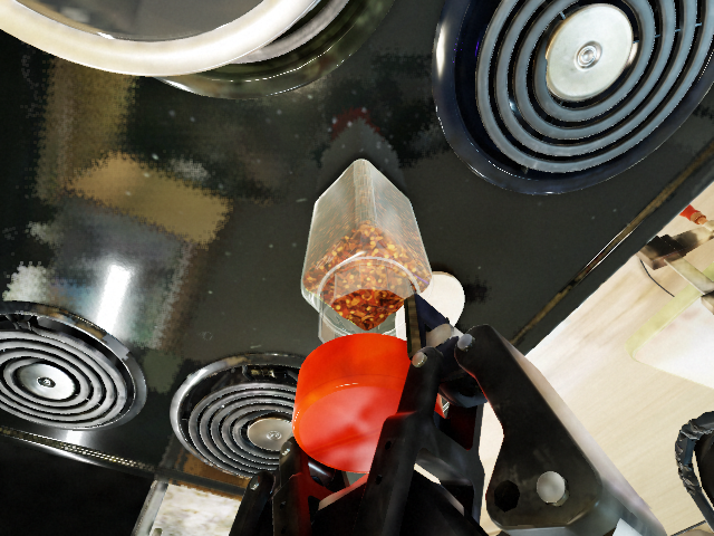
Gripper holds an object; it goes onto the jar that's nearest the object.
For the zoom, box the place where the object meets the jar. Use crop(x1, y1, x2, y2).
crop(240, 220, 510, 490)
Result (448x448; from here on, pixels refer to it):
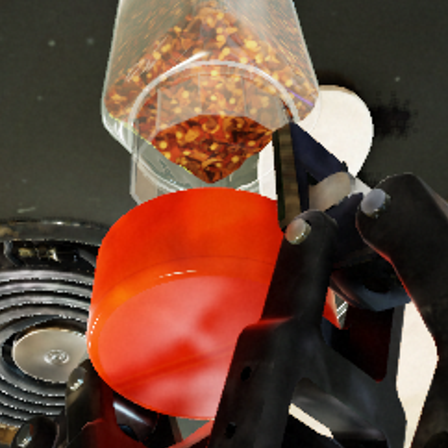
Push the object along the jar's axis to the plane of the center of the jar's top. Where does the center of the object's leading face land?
(207, 181)
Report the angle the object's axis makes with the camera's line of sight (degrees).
50.0°
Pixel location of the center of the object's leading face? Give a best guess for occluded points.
(211, 272)
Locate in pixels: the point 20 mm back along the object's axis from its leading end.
(213, 344)
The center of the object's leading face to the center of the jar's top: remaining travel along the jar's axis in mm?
33 mm
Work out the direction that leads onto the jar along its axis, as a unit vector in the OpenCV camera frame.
[-0.01, -0.55, 0.83]
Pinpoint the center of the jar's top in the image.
(216, 180)
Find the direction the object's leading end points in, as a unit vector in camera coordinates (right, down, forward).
[0.01, -0.56, 0.83]
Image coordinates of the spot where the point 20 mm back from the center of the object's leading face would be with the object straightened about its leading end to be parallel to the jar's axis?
(215, 343)
